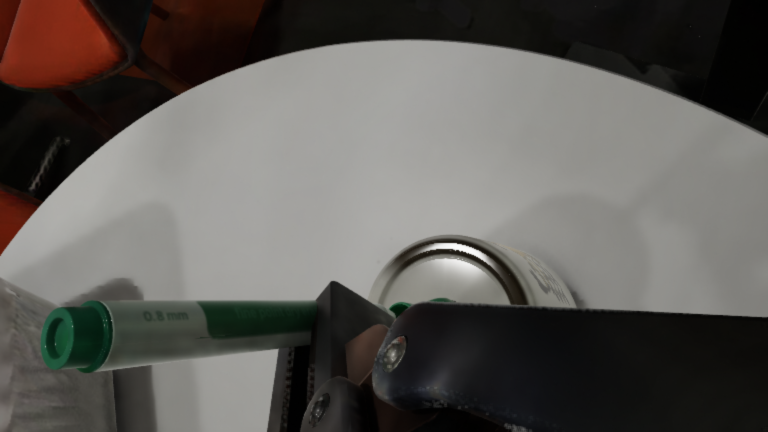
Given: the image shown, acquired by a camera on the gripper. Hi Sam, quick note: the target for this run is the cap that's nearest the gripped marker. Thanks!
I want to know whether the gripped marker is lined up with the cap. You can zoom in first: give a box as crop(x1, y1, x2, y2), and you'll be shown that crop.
crop(360, 260, 460, 360)
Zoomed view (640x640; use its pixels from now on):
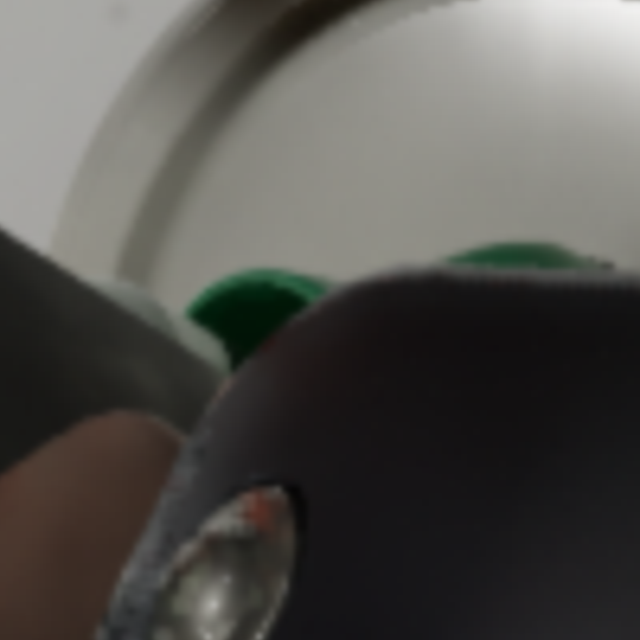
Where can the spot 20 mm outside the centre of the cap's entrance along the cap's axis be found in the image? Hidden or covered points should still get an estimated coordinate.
(77, 359)
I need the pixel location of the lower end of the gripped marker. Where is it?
(251, 361)
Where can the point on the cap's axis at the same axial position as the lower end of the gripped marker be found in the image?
(241, 376)
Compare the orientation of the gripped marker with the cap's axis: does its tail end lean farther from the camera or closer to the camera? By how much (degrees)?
Unclear from this view: probably between 10° closer and 30° farther. A closer look or another angle would help.
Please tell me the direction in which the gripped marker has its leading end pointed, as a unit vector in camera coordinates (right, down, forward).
[0.50, 0.14, 0.85]
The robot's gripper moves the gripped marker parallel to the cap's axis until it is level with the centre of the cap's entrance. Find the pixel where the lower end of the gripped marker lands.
(266, 363)
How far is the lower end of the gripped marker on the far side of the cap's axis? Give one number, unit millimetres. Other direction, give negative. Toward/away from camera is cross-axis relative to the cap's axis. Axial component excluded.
-0.5
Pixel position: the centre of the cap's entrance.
(256, 377)
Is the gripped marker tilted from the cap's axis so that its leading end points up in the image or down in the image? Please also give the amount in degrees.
Hard to tell from this view: somewhere between 26° up and 13° down. I'd look again from closer, or from another side.
